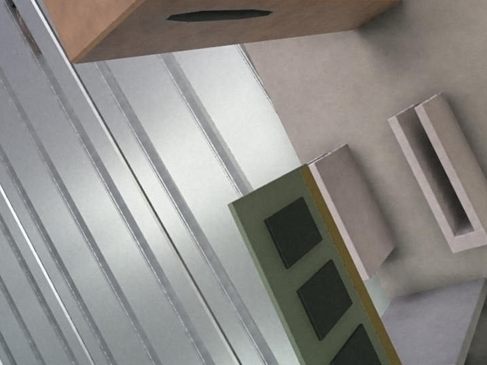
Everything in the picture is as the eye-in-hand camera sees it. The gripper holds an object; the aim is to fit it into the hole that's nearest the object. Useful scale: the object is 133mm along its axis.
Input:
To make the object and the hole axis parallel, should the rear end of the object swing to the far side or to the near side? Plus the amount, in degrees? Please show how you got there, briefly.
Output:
Leading end at [271, 181]
30 mm back along its center line: [335, 319]
If it were straight, that would be at [334, 318]
The difference has a component of 1.5 px to the near side
At about 1.91 px/mm, that's 1.5 / 1.91 = 0.8 mm
Its rear end leans asin(0.8 / 30) = 2° that way, so its leading end points to the far side
=> 2° to the far side
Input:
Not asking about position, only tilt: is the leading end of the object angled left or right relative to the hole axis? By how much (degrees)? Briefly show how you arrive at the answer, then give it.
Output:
Leading end at [271, 181]
30 mm back along its center line: [335, 319]
If it were straight, that would be at [334, 318]
The difference has a component of 0.1 px right
At about 5.11 px/mm, that's 0.1 / 5.11 = 0.0 mm
Its rear end leans asin(0.0 / 30) = 0° that way
=> 0°
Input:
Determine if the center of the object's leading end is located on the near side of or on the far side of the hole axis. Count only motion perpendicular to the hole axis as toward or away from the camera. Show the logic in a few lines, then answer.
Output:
Leading end at [271, 181], hole at [226, 15]
Gap along the axis ≈ 30.1 mm
Pushed straight in, it lands at [209, 48]
Its miss has a component of 23.2 px to the far side
Scale that way ≈ 1.49 px/mm
Offset = 23.2 / 1.49 = 15.6 mm
=> Far side
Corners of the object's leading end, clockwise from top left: [227, 204], [302, 164], [306, 162], [232, 202]
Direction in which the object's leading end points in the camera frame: [-0.43, -0.90, 0.07]
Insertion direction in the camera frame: [-0.43, -0.90, 0.04]
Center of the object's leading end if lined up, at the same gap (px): [300, 172]
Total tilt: 1°
